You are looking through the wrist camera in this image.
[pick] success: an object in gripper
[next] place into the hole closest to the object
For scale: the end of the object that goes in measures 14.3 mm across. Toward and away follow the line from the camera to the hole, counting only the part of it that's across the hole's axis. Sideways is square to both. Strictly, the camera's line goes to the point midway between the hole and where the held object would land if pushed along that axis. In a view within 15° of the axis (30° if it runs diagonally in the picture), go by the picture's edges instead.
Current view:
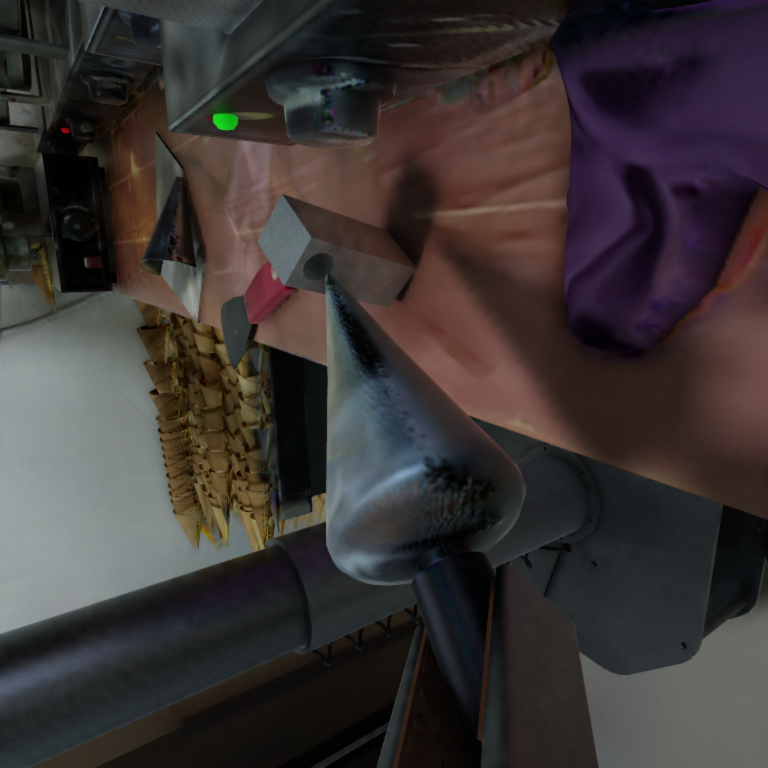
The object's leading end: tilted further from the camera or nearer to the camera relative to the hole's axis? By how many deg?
further, 10°
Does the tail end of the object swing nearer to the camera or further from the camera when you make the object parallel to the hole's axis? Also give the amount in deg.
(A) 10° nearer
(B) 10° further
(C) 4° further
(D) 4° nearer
B
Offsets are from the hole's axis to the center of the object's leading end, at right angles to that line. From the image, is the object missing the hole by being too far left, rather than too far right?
No
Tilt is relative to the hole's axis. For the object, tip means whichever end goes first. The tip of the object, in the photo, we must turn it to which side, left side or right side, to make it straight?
left
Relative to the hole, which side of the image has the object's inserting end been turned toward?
Right
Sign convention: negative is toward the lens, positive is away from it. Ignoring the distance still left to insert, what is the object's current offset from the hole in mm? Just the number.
4.8
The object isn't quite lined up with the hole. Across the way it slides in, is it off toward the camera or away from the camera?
away
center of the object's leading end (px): x=328, y=274
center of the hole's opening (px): x=318, y=267
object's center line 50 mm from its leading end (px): x=354, y=339
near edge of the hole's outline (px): x=311, y=256
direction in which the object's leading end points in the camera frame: [-0.30, -0.69, 0.66]
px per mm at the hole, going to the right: 2.0
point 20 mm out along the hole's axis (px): x=335, y=293
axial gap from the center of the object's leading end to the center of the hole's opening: 2.9 mm
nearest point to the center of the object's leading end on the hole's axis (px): x=320, y=270
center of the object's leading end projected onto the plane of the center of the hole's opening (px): x=325, y=270
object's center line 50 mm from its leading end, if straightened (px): x=374, y=343
